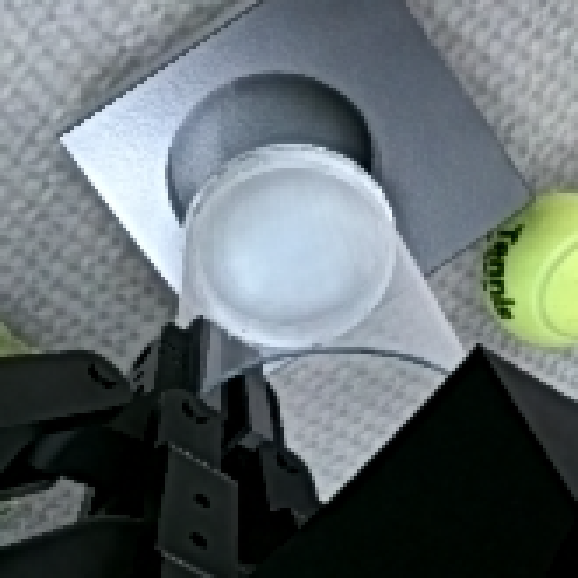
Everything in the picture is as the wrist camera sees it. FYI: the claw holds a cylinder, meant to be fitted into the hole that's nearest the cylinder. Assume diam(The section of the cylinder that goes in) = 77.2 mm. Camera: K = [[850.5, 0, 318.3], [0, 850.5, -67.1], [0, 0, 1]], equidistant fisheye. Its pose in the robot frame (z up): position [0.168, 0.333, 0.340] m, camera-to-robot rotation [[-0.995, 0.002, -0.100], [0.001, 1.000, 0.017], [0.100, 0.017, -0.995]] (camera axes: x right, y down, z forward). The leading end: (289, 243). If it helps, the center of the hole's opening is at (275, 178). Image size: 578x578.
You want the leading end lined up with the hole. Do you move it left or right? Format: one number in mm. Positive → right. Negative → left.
-0.8

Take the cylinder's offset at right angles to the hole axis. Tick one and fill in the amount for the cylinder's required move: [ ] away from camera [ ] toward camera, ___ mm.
Toward camera, 23.1 mm

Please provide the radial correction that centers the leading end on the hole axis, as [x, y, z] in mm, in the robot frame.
[4.3, -22.7, 0.0]

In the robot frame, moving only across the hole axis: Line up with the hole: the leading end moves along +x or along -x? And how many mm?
+x, 4.3 mm

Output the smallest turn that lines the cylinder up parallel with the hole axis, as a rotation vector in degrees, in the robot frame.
[1, 0, 0]

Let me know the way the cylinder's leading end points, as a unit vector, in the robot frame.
[0.00, -0.02, -1.00]

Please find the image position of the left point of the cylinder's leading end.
(183, 260)

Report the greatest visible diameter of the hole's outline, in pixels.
217 px

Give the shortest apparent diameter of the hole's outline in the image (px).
204 px

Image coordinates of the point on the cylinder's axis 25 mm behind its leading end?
(294, 272)

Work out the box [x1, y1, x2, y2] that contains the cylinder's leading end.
[181, 142, 394, 335]

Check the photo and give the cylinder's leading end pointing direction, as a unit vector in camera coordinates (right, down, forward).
[-0.10, -0.04, 0.99]

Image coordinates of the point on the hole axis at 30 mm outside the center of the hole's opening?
(279, 205)

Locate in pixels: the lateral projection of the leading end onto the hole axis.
(276, 185)

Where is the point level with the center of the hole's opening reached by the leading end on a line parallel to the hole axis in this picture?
(287, 235)
